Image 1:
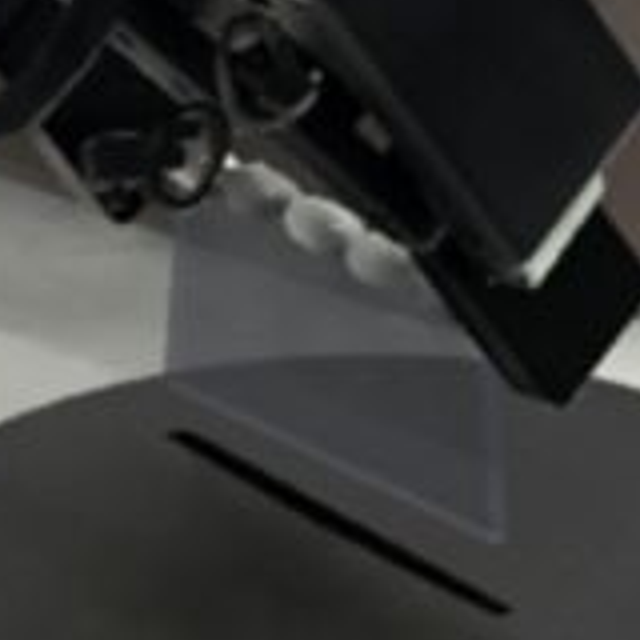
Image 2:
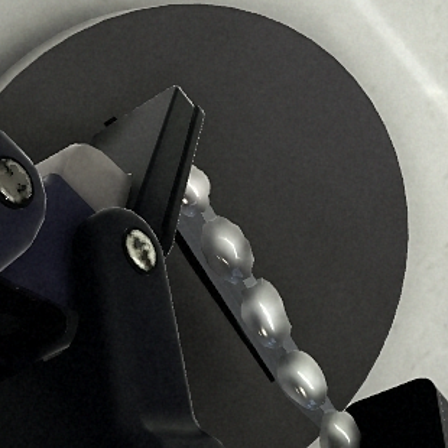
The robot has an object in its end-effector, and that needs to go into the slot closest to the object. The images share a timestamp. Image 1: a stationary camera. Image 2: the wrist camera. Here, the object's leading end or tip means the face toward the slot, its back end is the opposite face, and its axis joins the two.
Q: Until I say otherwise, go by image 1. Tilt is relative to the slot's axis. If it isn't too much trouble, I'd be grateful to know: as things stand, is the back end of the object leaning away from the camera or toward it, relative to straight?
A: Away
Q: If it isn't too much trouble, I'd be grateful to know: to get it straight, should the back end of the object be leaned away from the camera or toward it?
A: Toward
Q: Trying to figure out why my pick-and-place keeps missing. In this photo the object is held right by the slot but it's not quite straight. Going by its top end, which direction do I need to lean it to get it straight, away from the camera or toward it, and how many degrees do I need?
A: Toward the camera, 2°
